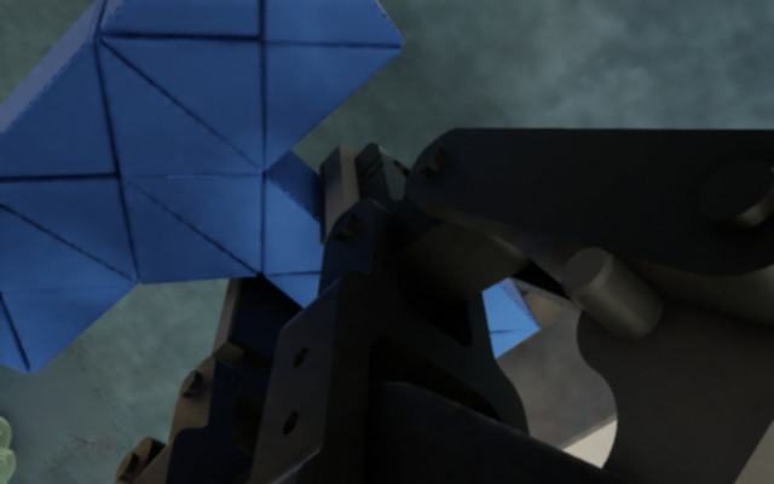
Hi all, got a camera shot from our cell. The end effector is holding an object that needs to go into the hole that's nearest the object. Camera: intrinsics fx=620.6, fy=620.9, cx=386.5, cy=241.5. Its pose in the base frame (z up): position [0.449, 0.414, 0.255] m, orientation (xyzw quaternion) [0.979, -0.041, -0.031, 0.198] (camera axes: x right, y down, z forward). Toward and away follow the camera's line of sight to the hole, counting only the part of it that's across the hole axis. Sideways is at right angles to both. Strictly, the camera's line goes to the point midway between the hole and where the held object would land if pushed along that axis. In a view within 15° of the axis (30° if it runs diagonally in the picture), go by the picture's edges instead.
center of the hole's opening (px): [489, 297]
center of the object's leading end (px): [464, 301]
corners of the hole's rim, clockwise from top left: [431, 283], [518, 220], [564, 316], [455, 386]
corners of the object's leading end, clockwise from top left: [400, 280], [480, 219], [545, 328], [445, 397]
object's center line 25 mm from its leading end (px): [414, 259]
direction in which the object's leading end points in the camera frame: [0.61, 0.50, 0.62]
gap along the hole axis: 22.7 mm
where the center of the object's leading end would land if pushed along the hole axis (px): [508, 341]
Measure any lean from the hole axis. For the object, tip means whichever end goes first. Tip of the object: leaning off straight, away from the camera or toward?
Away
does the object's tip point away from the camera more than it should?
yes
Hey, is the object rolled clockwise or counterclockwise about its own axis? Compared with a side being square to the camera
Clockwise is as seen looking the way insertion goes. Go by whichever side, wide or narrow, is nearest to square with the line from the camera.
clockwise
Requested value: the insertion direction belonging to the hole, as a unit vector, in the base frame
[0.58, -0.78, -0.25]
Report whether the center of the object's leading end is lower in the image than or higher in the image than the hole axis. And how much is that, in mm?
6.1 mm lower
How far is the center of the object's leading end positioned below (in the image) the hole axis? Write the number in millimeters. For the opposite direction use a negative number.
6.1
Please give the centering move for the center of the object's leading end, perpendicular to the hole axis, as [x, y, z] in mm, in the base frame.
[-3.6, 4.1, -20.9]
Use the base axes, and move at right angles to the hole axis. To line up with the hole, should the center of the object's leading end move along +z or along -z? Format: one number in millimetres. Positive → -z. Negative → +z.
20.9
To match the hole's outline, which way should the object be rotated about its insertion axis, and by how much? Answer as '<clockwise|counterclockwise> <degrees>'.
clockwise 4
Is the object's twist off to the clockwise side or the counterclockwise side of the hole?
counterclockwise
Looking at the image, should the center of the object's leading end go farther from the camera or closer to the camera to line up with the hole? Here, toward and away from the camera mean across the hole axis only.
farther
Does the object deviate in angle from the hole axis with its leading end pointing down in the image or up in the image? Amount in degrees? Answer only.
1° up
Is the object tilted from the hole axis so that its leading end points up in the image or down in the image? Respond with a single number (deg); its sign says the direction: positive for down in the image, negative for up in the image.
-1
